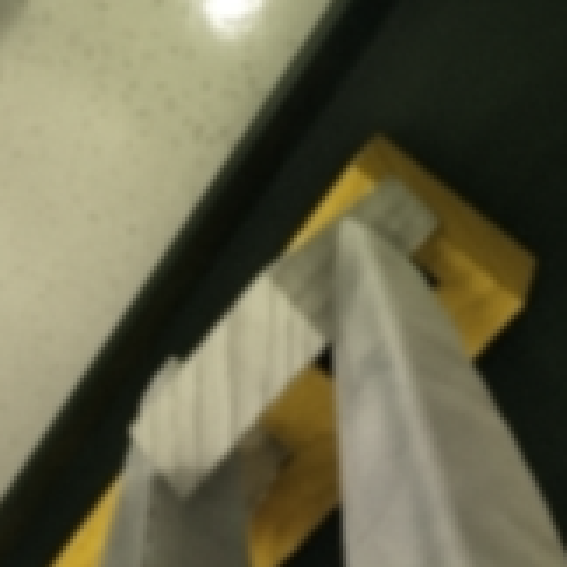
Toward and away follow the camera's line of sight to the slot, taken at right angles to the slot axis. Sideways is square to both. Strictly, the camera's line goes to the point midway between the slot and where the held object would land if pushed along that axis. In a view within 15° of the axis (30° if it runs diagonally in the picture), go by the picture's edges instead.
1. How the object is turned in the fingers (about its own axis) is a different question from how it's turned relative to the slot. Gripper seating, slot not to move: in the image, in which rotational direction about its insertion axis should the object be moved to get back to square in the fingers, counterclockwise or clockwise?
Clockwise
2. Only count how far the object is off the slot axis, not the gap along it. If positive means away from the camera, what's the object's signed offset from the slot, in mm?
-16 mm
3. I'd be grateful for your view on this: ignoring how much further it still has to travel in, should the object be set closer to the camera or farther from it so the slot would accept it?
farther
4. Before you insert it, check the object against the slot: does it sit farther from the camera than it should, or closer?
Closer
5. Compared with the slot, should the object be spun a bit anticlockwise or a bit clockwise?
anticlockwise
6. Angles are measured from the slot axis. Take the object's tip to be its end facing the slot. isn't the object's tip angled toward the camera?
no
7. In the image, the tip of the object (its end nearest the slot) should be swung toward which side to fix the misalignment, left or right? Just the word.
left
